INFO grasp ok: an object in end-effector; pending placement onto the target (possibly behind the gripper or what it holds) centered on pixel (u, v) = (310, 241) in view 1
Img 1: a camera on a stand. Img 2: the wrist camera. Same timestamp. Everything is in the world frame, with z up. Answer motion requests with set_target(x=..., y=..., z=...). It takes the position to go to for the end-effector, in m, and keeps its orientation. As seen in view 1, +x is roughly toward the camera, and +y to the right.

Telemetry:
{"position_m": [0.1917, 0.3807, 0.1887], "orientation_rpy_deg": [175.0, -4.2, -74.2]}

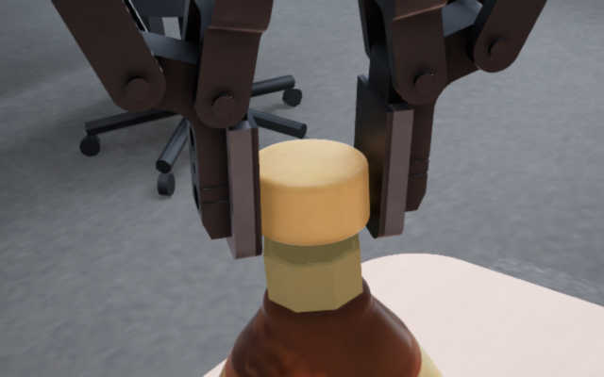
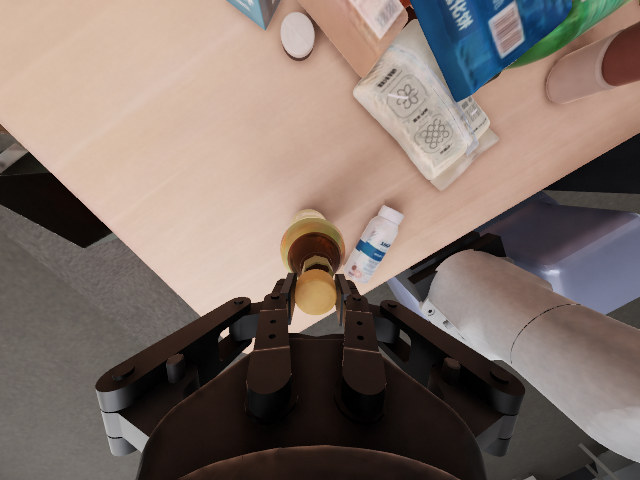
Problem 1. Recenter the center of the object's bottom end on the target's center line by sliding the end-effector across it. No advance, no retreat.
set_target(x=0.1995, y=0.3809, z=0.1887)
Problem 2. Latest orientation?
[175.0, -4.2, -74.2]
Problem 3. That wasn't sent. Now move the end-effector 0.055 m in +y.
set_target(x=0.1917, y=0.4357, z=0.1887)
